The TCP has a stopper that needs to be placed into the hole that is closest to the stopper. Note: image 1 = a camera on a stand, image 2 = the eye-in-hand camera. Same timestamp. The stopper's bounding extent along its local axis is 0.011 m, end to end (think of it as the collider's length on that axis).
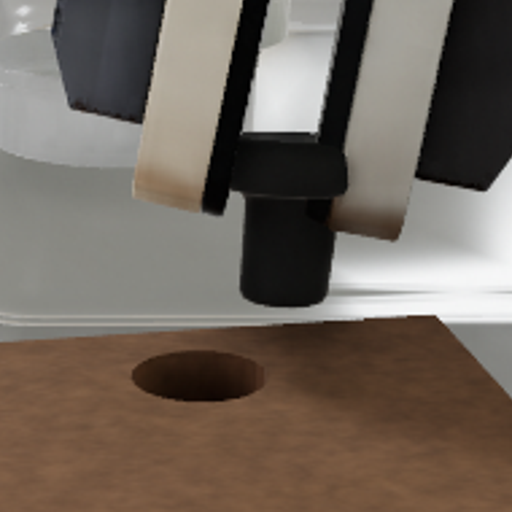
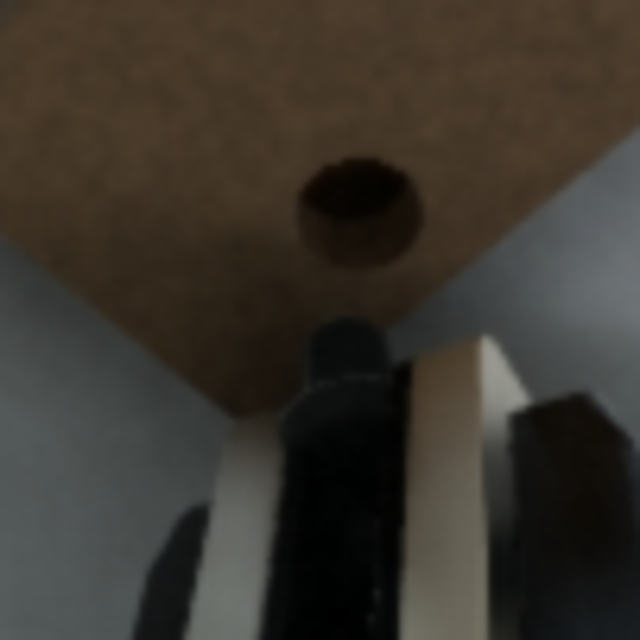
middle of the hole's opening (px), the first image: (200, 375)
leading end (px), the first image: (282, 303)
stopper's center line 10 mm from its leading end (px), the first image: (296, 154)
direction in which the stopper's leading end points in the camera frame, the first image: [-0.09, 0.98, 0.19]
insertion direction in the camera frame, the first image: [-0.03, 0.94, 0.33]
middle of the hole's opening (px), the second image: (359, 216)
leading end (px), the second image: (345, 341)
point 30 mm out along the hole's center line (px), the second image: (416, 550)
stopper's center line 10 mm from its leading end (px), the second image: (359, 459)
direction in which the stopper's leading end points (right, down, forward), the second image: [-0.04, -0.52, 0.85]
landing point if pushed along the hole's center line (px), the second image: (343, 319)
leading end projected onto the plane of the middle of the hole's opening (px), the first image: (281, 339)
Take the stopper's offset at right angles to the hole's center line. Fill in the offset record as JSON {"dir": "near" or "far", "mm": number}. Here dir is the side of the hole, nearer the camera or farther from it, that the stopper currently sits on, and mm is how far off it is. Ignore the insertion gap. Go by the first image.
{"dir": "far", "mm": 6.7}
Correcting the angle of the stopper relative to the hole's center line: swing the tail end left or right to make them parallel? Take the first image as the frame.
left
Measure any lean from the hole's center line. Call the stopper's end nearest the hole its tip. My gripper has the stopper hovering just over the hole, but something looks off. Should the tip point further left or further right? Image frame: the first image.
Further right.
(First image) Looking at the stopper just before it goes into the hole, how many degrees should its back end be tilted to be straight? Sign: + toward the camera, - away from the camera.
+8°
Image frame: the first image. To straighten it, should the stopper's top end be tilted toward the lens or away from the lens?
Toward the lens, 8 degrees.
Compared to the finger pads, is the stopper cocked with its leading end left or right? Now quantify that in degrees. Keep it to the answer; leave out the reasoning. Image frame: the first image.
right, 6°
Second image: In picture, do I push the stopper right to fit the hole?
Yes
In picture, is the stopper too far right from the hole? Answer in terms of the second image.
No
